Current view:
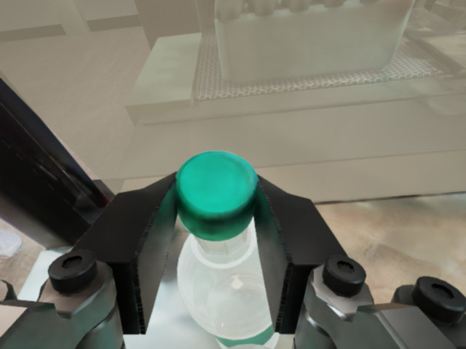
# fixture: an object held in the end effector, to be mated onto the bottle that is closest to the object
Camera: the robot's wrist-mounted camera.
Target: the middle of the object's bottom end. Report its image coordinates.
(216, 205)

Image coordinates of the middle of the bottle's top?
(218, 216)

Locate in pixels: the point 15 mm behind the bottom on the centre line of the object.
(217, 184)

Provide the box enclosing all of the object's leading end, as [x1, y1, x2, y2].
[177, 175, 253, 241]

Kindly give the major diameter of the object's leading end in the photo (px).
76 px

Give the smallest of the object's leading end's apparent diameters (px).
66 px

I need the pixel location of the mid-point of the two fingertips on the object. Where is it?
(217, 178)

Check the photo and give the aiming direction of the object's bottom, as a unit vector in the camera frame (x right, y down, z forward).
[-0.07, 0.60, 0.79]

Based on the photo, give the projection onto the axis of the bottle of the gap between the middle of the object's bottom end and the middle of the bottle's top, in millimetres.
7.9 mm

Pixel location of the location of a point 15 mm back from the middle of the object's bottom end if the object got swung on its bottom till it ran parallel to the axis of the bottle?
(210, 181)

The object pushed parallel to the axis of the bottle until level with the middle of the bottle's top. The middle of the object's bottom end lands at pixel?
(219, 216)

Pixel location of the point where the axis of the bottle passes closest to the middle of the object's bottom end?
(215, 205)

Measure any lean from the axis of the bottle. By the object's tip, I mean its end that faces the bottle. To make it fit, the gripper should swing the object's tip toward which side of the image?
Right

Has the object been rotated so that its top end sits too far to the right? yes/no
yes

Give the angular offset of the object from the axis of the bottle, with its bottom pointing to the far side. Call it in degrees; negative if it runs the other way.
+7

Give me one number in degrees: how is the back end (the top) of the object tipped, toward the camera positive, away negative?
+7°
